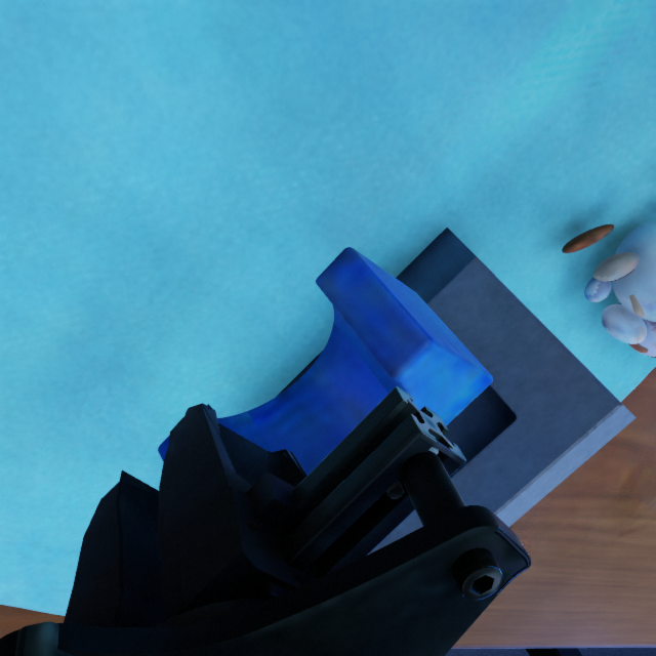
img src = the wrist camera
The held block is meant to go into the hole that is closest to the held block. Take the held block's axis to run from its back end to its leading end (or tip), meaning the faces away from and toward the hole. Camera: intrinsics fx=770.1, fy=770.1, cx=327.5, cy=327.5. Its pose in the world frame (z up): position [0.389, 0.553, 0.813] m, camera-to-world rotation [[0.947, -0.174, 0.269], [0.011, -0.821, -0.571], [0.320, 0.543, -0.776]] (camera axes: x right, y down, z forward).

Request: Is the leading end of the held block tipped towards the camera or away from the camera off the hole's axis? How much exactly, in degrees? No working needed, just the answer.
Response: Towards, 1 degree
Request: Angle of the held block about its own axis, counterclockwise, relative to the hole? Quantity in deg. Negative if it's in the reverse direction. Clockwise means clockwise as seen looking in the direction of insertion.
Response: 1
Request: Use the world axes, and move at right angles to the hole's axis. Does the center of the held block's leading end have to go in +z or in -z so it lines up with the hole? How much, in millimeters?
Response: -z, 7.0 mm
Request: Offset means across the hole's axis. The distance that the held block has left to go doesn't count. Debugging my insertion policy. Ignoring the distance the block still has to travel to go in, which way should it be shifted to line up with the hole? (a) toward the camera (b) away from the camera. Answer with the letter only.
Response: b
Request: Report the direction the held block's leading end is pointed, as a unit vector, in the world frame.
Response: [0.67, -0.69, -0.28]
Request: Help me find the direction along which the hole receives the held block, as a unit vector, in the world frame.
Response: [0.66, -0.69, -0.30]
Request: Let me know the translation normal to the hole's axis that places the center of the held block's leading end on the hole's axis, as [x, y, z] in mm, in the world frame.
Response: [-6.7, -3.3, -7.0]
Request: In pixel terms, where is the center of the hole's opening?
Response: x=396, y=451
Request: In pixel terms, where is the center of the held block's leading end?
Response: x=358, y=427
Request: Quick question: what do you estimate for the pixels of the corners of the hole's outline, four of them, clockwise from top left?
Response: x=290, y=481, x=445, y=334, x=518, y=417, x=346, y=572
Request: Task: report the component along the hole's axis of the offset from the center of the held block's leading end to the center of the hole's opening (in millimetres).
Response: 38.9 mm
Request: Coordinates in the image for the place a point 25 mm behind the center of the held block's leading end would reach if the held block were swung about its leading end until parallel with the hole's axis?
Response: x=296, y=403
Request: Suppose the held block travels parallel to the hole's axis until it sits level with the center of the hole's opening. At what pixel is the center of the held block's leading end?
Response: x=431, y=454
